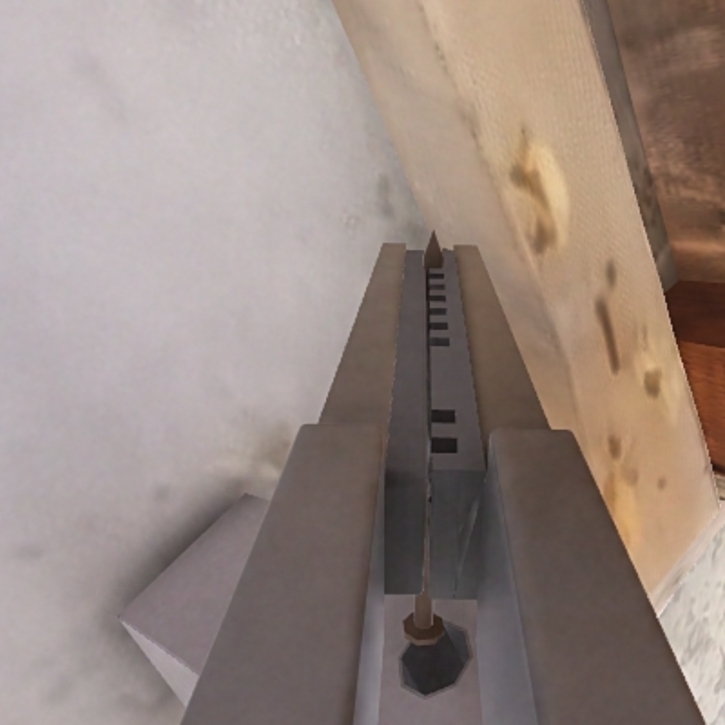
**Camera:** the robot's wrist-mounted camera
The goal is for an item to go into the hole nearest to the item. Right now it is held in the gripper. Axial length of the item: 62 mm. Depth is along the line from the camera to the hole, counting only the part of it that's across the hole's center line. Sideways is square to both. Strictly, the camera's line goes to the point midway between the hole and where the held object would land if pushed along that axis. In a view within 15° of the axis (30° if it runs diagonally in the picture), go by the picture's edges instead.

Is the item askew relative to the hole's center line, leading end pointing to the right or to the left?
Left
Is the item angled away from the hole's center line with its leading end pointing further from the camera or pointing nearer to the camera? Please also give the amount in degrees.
2° nearer
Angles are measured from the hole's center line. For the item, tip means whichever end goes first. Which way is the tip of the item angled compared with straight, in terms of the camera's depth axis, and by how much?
Toward the camera, 2°
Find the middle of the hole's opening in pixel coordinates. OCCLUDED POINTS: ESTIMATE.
[434, 657]
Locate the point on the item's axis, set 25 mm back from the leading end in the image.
[427, 478]
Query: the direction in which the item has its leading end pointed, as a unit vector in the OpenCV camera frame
[-0.03, 0.99, 0.17]
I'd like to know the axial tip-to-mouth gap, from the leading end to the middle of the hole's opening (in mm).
6.1
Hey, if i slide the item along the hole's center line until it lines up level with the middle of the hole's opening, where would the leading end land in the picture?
[437, 656]
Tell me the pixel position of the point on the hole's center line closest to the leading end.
[420, 631]
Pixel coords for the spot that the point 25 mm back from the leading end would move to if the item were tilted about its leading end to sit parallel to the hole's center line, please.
[360, 509]
